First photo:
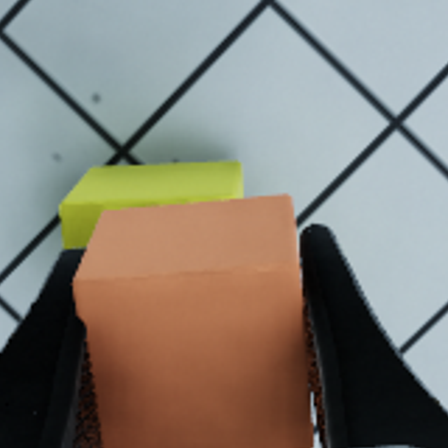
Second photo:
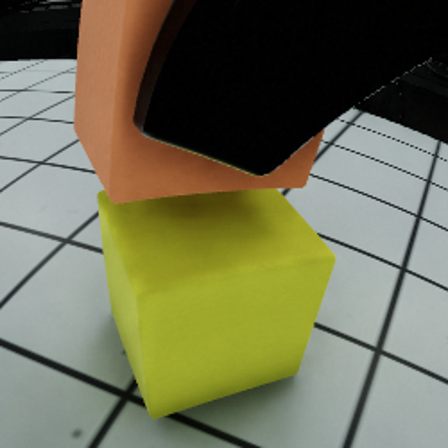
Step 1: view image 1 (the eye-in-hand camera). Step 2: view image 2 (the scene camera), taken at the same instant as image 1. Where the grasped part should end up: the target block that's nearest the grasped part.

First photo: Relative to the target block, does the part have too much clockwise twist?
No.
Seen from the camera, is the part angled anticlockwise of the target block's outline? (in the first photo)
Yes
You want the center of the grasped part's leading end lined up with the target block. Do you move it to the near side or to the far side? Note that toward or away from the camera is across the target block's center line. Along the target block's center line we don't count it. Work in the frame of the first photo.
Far side
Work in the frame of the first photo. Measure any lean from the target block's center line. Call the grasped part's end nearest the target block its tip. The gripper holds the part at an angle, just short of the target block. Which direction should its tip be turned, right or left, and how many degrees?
Right, 2.8 degrees
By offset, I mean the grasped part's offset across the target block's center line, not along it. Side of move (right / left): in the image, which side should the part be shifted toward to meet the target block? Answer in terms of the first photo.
Left
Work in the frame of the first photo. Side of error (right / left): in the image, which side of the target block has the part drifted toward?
Right
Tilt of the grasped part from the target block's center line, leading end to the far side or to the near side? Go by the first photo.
Near side
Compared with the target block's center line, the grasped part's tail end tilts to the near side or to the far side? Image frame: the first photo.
Far side
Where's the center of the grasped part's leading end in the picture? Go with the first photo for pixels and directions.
(205, 286)
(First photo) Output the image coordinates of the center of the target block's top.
(152, 286)
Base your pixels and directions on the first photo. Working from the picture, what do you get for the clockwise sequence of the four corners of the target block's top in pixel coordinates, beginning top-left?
(57, 202), (236, 195), (245, 366), (73, 369)
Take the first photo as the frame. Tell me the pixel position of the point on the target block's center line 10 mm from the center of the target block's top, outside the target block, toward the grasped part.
(145, 303)
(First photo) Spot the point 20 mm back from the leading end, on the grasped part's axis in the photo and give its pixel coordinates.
(200, 334)
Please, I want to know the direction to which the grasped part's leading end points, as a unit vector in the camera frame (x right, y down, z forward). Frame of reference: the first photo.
[0.07, -0.17, 0.98]
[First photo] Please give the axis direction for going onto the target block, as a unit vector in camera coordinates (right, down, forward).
[0.09, -0.09, 0.99]
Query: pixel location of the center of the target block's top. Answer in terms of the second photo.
(208, 214)
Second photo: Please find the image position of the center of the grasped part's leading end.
(180, 153)
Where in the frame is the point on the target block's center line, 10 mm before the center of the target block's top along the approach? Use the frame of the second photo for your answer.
(213, 165)
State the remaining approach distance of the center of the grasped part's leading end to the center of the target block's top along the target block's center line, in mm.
8 mm
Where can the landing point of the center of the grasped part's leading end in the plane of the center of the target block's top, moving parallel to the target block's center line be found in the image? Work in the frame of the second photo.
(178, 188)
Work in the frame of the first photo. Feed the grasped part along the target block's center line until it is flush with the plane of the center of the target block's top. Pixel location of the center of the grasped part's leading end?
(208, 273)
